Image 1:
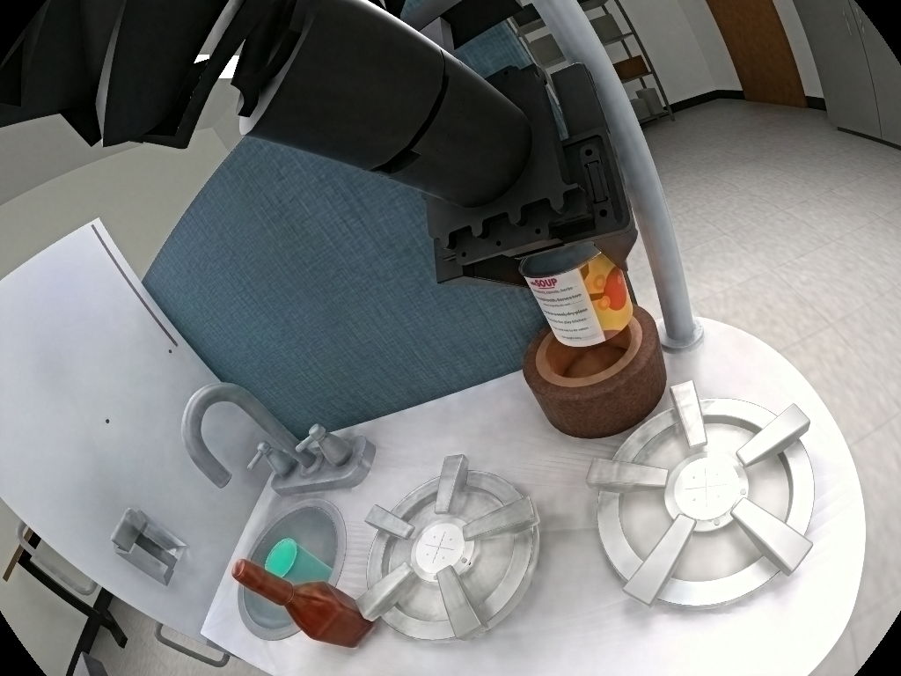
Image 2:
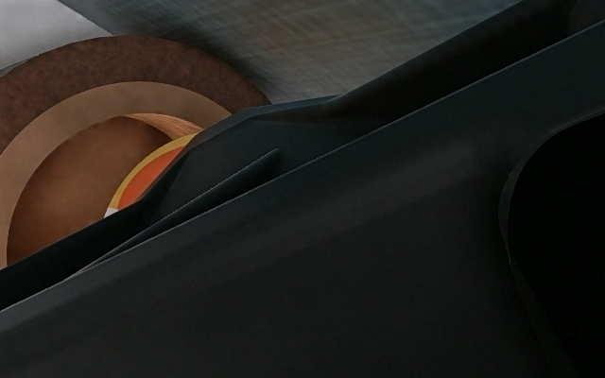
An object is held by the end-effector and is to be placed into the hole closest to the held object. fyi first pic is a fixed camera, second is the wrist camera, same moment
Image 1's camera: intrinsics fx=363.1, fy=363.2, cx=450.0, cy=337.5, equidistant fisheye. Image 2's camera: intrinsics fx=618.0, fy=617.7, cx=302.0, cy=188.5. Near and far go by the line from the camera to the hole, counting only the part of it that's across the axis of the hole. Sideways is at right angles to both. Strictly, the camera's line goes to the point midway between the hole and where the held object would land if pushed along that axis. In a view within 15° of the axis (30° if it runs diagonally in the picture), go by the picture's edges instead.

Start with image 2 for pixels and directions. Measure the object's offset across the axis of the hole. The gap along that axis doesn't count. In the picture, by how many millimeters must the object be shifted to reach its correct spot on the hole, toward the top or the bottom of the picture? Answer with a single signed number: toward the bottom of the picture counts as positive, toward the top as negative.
+4.5 mm

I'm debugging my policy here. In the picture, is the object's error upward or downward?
Upward

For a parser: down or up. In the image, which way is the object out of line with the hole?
up

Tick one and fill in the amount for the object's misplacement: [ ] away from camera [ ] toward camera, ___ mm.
Away from camera, 10.3 mm

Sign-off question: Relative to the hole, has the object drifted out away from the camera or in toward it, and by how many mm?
Out away from the camera, 10.3 mm
